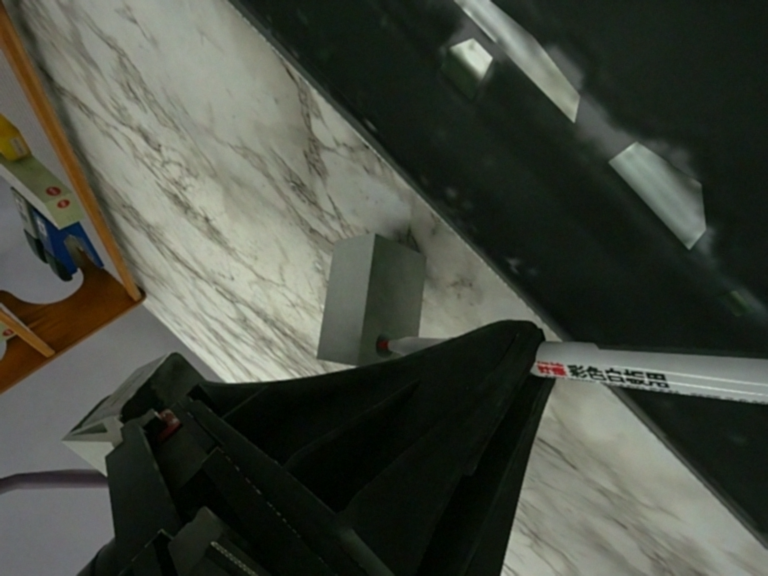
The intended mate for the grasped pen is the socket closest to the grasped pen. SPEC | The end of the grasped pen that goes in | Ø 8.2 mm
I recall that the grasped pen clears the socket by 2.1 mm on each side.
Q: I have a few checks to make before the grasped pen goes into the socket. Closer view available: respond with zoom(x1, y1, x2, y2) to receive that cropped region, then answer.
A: zoom(310, 280, 430, 400)
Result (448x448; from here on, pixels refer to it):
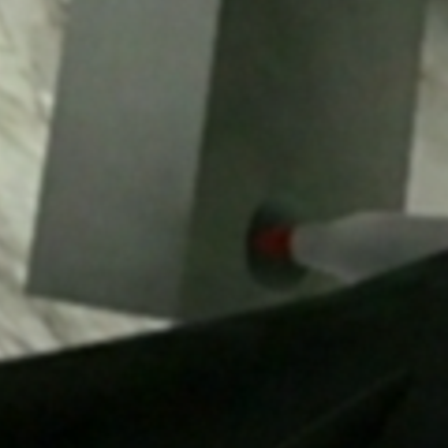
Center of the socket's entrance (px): [280, 243]
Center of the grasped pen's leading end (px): [259, 240]
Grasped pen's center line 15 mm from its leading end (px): [356, 249]
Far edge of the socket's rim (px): [313, 246]
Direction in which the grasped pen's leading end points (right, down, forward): [-0.72, 0.05, 0.69]
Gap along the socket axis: 4.2 mm
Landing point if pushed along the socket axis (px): [234, 238]
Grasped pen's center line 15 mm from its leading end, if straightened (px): [356, 251]
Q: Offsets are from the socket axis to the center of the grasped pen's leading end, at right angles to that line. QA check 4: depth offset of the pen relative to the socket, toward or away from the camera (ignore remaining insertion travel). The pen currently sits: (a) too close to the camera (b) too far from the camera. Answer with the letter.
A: a
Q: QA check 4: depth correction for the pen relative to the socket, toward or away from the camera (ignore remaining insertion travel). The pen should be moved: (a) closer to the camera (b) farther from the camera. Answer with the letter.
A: b
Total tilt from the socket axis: 1 degree
